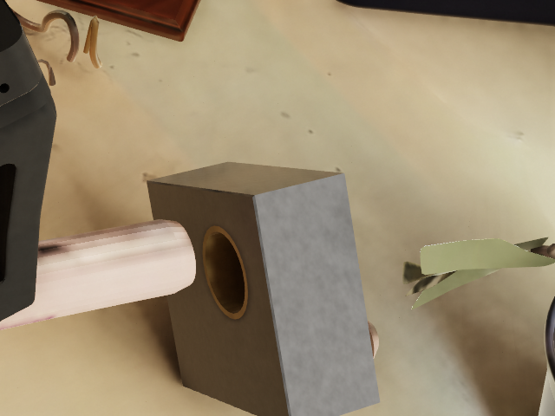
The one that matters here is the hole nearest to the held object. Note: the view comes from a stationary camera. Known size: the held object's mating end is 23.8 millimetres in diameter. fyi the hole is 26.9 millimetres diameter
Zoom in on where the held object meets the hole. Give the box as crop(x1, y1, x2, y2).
crop(0, 96, 320, 416)
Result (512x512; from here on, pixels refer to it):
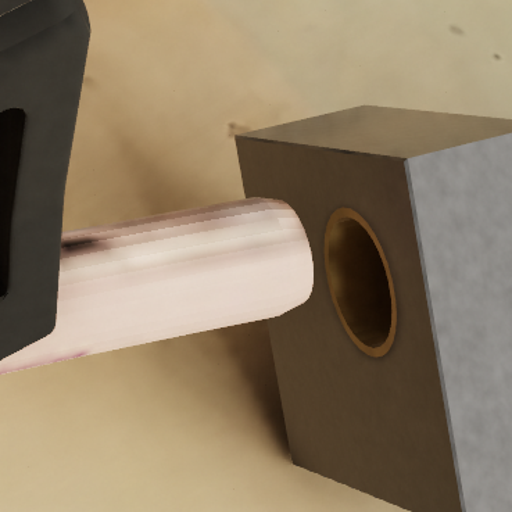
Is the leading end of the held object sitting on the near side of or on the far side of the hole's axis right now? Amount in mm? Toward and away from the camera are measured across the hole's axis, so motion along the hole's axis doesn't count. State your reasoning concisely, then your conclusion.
Leading end at (289, 251), hole at (359, 282)
Gap along the axis ≈ 17.0 mm
Pushed straight in, it lands at (365, 231)
Its miss has a component of 19.3 px to the near side
Scale that way ≈ 2.1 px/mm
Offset = 19.3 / 2.1 = 9.2 mm
Answer: Near side, 9.2 mm
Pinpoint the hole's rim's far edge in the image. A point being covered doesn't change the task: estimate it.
(332, 288)
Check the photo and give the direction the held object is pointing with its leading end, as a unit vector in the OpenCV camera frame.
[0.86, -0.21, 0.46]
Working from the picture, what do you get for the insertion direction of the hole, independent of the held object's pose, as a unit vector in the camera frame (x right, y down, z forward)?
[0.86, -0.22, 0.45]
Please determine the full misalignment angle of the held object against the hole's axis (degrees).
1°
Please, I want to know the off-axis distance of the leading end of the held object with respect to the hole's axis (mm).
13.2 mm
